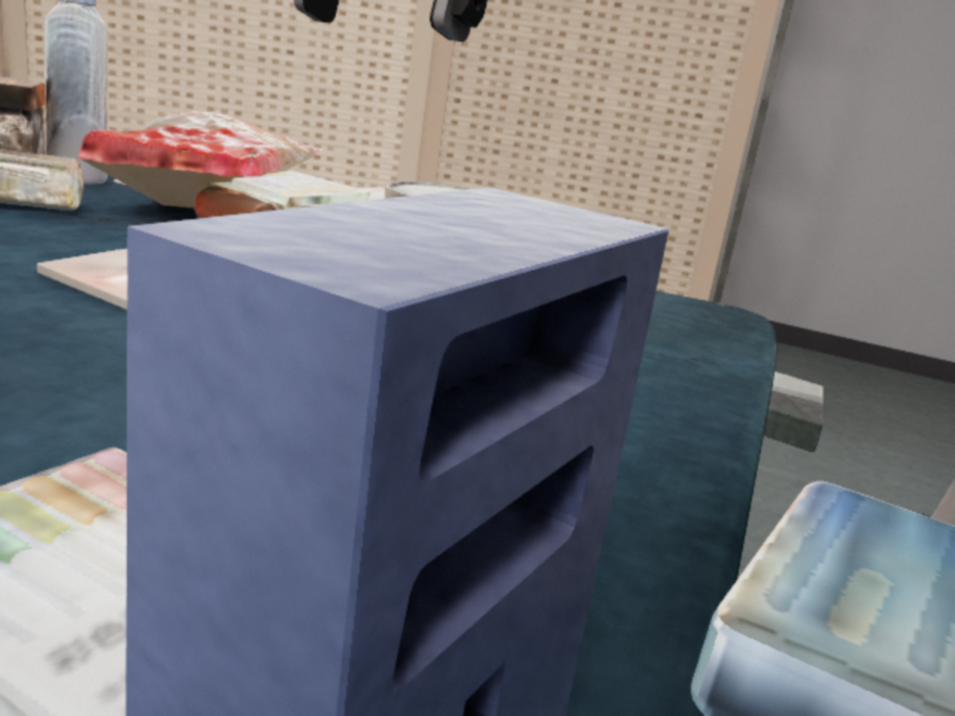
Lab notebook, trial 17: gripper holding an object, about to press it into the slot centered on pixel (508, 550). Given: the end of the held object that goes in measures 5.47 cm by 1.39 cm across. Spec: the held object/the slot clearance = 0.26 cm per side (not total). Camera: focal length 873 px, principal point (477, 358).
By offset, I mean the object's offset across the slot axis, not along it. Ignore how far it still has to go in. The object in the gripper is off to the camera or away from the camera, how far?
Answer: Away from the camera, 2 mm.

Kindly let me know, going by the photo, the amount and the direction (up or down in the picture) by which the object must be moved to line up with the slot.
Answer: Down, 11 mm
